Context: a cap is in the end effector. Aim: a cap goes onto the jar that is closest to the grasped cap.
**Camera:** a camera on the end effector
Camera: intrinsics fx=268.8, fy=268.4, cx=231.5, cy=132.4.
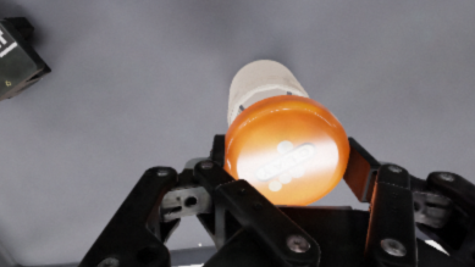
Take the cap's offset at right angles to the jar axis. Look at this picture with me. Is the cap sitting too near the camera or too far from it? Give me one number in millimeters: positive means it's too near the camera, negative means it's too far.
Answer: +4.8 mm
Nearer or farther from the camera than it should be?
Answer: nearer
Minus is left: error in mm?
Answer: 1.6 mm
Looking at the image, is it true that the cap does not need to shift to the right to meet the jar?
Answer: Yes
